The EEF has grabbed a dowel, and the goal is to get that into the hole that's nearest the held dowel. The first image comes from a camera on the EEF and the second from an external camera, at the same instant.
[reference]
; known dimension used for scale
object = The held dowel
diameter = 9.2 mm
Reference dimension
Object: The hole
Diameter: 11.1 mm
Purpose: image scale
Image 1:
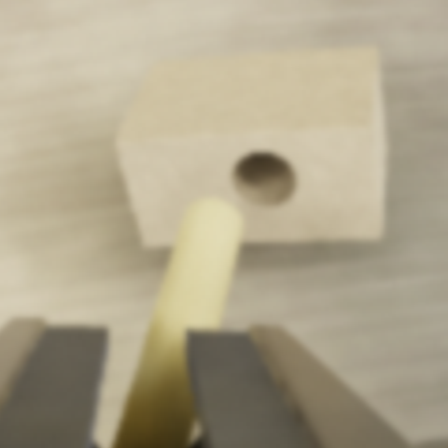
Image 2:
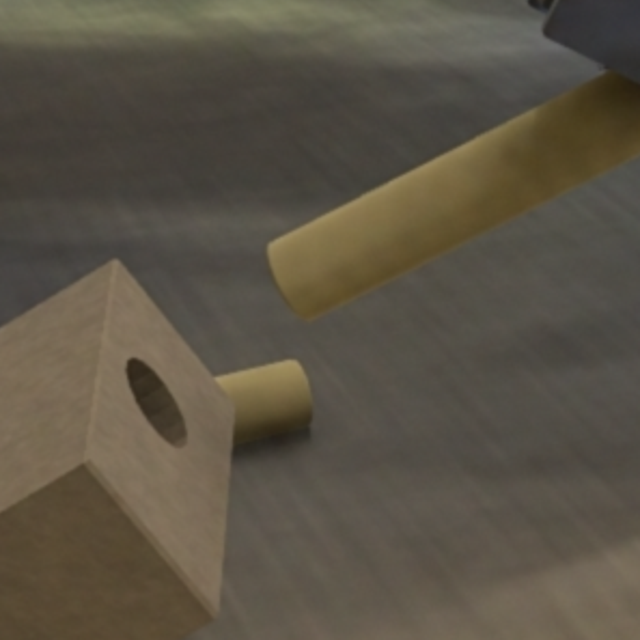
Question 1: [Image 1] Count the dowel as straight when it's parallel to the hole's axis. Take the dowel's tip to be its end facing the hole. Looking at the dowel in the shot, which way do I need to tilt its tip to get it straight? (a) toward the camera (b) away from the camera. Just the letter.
b

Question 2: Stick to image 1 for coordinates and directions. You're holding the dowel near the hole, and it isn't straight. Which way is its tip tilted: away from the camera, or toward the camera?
toward

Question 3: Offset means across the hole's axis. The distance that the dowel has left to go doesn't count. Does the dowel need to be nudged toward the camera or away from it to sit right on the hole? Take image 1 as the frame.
Away from it

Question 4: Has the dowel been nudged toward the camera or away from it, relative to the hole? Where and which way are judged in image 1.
Toward it

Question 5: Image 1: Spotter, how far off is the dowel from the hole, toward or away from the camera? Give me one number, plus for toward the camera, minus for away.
+4.1 mm

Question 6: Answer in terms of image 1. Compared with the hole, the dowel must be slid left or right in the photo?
Right

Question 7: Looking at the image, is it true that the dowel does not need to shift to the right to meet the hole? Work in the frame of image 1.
No

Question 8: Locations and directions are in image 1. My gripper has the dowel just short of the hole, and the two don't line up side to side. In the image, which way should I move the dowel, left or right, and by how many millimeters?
Right, 6.3 mm
